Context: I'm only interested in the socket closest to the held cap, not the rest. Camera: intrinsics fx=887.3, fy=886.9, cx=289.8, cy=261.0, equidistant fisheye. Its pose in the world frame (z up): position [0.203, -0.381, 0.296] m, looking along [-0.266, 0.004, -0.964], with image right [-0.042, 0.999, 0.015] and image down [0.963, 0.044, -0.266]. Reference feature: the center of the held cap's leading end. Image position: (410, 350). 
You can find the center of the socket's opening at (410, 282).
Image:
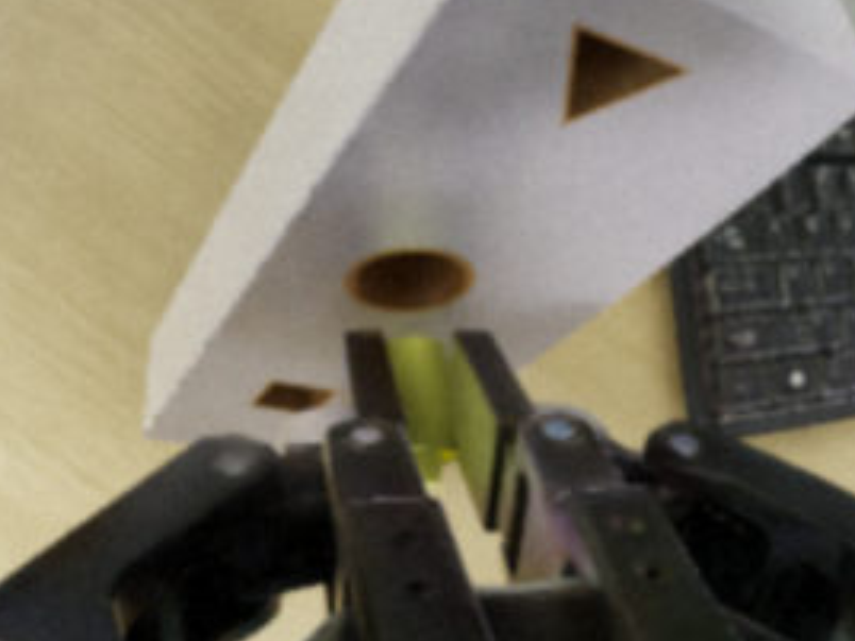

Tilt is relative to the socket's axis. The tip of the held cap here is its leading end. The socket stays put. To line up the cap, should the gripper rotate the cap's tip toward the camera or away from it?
Rotate the tip 5° away from the camera.
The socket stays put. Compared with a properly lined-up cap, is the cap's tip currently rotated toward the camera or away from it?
The tip is rotated 5° toward the camera.
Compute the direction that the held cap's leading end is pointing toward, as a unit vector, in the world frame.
[-0.98, -0.05, -0.19]
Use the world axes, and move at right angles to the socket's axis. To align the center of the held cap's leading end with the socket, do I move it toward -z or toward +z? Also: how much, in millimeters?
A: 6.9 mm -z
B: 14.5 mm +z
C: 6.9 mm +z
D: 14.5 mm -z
B
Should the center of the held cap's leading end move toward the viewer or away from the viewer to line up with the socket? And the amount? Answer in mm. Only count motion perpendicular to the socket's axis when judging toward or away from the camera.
15.1 mm toward
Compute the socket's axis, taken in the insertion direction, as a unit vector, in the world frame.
[-0.96, -0.02, -0.27]
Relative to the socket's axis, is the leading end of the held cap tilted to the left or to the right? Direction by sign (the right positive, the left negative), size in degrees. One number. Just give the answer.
-1
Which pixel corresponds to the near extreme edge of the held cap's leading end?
(409, 336)
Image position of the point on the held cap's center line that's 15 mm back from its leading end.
(414, 422)
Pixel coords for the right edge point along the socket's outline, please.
(467, 278)
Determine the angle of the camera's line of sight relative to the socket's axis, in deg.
61
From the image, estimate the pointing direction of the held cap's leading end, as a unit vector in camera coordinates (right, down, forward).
[-0.01, -0.89, 0.45]
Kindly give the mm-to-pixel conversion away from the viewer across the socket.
2.6
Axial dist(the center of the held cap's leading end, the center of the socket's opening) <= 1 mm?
no
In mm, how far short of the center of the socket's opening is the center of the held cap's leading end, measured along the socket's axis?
7.0 mm
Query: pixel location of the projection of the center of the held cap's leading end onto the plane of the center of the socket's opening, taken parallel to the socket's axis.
(408, 318)
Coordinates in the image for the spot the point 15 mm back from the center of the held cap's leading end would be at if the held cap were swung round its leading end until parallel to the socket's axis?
(413, 420)
